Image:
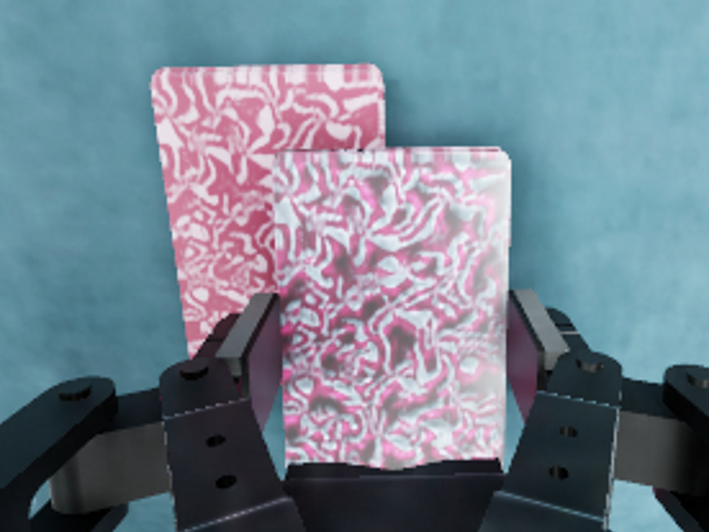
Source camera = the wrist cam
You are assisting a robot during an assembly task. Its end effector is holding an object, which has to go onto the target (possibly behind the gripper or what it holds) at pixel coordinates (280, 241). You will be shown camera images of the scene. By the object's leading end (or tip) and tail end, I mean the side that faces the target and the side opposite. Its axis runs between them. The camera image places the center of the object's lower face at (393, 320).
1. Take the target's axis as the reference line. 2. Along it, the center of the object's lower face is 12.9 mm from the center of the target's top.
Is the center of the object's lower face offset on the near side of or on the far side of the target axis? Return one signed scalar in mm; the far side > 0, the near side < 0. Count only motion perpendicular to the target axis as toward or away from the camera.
9
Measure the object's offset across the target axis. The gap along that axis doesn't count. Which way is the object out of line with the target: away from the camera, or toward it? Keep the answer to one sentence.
It is out of line away from the camera.
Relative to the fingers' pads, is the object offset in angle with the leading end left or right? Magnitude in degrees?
Can't tell exactly from this view: probably between 35° left and 12° right. A closer look or another angle would help.
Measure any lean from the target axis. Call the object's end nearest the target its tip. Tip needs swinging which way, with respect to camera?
Toward the camera.
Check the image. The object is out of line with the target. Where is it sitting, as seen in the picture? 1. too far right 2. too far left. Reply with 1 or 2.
1
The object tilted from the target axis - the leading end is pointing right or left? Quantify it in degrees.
2° right
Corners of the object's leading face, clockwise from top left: (272, 149), (506, 146), (501, 472), (289, 479)
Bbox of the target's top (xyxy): [145, 69, 393, 387]
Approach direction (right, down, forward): [-0.03, -0.29, 0.96]
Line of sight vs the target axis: 24°
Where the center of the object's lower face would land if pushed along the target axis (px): (393, 297)
